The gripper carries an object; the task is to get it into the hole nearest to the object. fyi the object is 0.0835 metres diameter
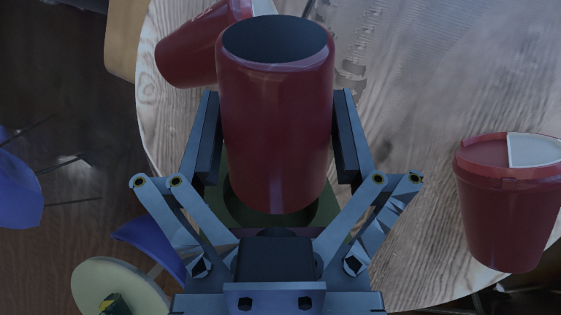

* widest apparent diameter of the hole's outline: 97 px
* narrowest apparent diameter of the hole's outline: 81 px

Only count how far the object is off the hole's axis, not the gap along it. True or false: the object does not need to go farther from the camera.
True

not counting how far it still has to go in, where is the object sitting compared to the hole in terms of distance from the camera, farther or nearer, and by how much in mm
farther, 7.8 mm
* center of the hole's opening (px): (272,190)
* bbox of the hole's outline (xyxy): [222, 153, 318, 237]
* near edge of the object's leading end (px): (263,212)

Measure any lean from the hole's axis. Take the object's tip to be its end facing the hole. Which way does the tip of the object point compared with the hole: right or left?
Right

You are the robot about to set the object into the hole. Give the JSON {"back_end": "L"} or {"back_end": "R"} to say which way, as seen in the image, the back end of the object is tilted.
{"back_end": "L"}
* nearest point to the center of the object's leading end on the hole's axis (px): (277,176)
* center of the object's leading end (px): (278,169)
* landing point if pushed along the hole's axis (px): (273,183)

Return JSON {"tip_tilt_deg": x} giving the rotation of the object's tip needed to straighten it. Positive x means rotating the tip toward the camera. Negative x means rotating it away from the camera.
{"tip_tilt_deg": 5.9}
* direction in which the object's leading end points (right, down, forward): [0.01, 0.63, 0.78]
